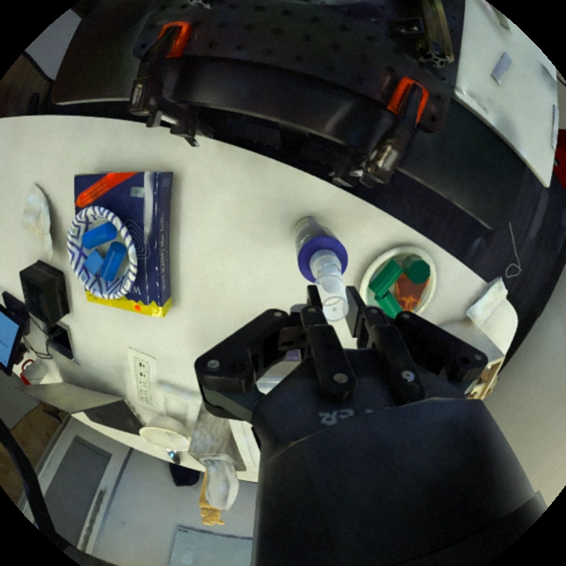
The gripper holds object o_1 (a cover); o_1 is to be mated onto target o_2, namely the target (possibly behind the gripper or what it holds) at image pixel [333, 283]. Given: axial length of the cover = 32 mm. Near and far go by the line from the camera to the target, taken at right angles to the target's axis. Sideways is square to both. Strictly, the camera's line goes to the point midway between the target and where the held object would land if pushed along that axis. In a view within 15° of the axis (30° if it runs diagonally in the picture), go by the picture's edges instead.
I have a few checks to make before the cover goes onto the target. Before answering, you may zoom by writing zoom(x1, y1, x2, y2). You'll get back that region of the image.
zoom(270, 260, 370, 360)
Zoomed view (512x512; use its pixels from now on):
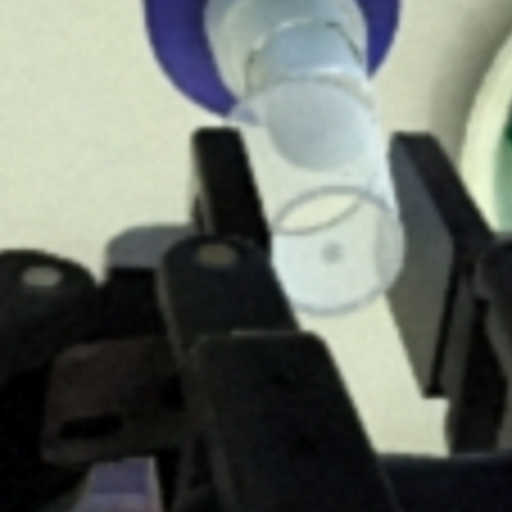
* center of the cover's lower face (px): (298, 156)
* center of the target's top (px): (325, 122)
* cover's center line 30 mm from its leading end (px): (331, 248)
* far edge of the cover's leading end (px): (325, 227)
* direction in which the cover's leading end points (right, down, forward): [0.03, -0.36, 0.93]
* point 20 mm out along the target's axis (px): (350, 183)
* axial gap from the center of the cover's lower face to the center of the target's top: 4.3 mm
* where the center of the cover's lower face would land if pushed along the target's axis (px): (293, 144)

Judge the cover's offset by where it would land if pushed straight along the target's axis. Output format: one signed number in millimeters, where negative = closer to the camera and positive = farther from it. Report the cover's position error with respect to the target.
1.5

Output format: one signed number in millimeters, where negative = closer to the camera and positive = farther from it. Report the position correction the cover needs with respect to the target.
-1.5

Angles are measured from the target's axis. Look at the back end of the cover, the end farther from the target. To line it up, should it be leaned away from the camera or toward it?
Away

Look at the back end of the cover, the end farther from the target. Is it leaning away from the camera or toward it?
Toward it
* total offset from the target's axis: 5.9 mm
